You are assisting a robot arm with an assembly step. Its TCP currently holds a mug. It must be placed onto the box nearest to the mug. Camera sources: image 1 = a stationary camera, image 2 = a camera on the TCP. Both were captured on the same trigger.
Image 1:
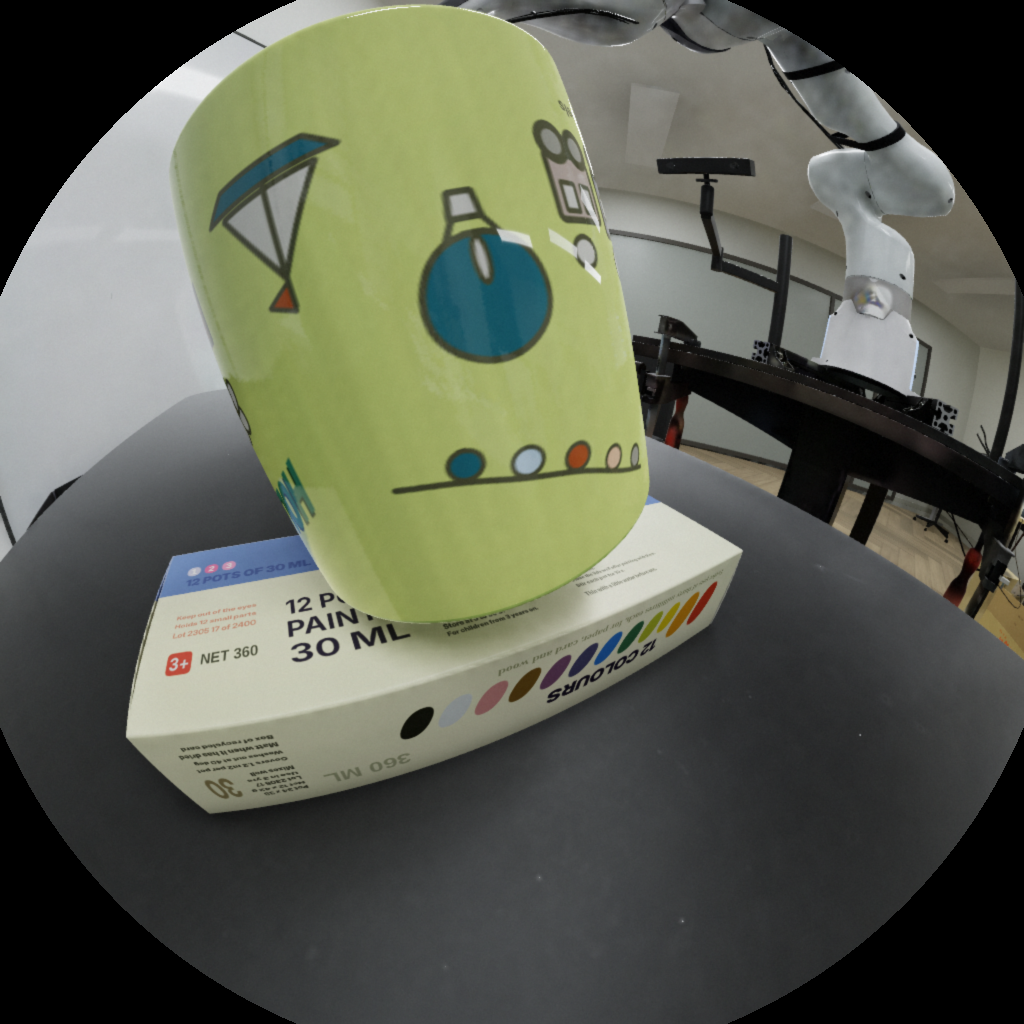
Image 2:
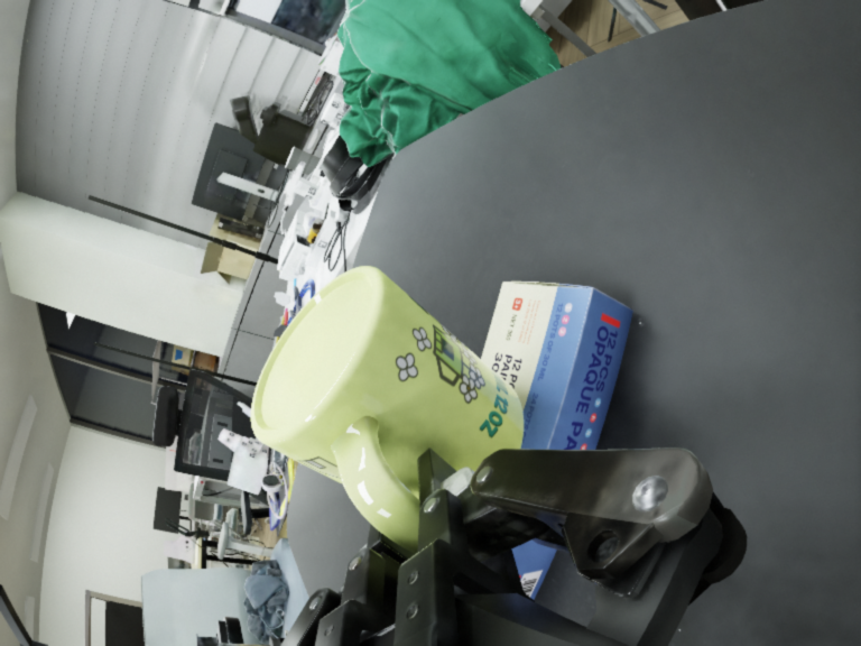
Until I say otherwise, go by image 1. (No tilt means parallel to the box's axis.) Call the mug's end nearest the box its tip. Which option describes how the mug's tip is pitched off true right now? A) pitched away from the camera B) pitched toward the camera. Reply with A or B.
A
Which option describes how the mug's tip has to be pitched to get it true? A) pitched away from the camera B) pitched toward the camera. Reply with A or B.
B
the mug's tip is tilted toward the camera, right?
no
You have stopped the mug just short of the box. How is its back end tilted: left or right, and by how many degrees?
Left, 20°
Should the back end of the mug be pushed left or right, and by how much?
Right, 20°
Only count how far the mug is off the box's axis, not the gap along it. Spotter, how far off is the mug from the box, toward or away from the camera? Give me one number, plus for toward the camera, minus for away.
+6.9 mm
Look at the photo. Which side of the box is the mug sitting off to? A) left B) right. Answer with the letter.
A
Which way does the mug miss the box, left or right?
left
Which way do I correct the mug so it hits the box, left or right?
right
